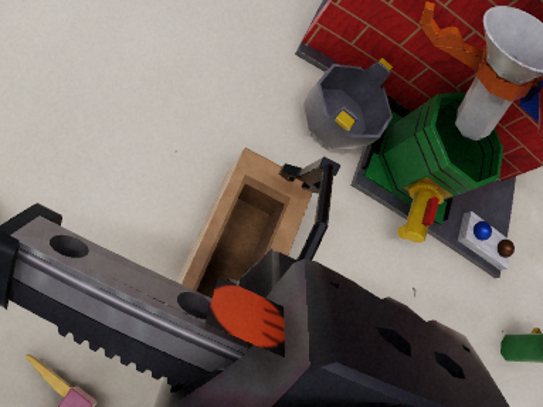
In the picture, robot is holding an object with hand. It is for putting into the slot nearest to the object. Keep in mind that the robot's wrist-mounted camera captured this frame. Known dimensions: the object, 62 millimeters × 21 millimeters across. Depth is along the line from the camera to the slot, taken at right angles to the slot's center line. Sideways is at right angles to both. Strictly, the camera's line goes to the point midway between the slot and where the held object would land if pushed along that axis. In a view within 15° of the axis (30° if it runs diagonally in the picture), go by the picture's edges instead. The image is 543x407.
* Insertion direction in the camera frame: [-0.29, 0.15, 0.95]
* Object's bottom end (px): [271, 234]
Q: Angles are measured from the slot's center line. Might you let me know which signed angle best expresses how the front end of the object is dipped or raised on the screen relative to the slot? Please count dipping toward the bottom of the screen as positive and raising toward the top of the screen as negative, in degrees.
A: -5°
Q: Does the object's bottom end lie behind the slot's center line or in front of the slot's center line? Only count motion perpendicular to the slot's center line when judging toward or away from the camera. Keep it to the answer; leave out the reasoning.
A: Behind
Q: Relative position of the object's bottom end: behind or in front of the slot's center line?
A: Behind
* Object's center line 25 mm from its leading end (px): [280, 236]
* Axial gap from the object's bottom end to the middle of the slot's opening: 14.1 mm
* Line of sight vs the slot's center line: 18 deg
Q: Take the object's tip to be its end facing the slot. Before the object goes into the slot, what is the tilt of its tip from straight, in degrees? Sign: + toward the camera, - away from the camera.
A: -16°
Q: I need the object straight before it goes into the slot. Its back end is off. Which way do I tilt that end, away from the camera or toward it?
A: Away from the camera.
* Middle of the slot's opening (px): [241, 249]
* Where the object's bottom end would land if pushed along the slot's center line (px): [262, 240]
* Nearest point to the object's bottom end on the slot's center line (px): [249, 244]
